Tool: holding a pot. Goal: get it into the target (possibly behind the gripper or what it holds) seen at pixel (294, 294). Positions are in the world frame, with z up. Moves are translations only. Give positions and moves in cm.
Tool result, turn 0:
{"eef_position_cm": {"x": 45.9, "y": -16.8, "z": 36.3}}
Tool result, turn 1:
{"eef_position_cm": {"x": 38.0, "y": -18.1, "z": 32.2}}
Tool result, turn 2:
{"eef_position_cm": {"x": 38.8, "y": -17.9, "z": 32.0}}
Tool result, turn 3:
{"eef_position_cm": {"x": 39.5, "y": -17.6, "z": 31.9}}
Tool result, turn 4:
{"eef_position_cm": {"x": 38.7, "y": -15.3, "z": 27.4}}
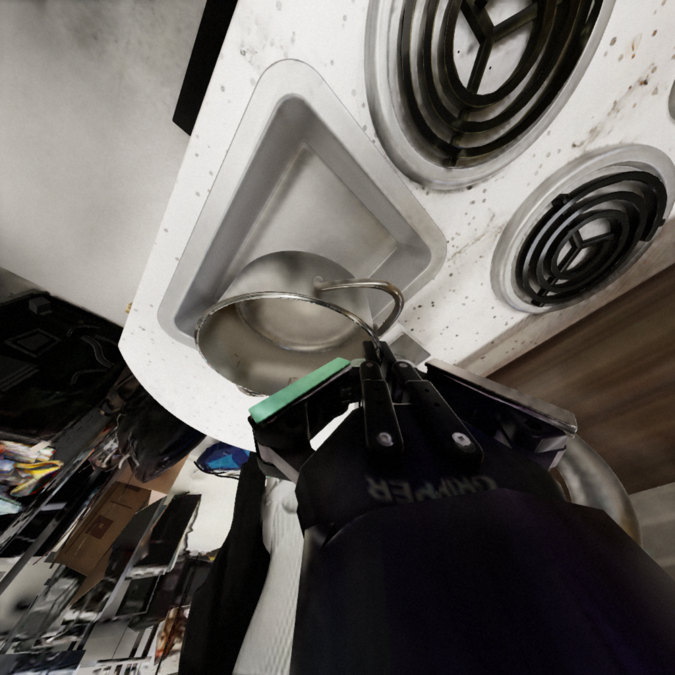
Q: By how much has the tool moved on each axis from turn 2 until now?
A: {"x": -0.1, "y": 2.6, "z": -4.6}

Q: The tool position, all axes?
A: {"x": 38.7, "y": -15.3, "z": 27.4}

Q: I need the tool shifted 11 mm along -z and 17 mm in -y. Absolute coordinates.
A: {"x": 38.7, "y": -17.0, "z": 26.3}
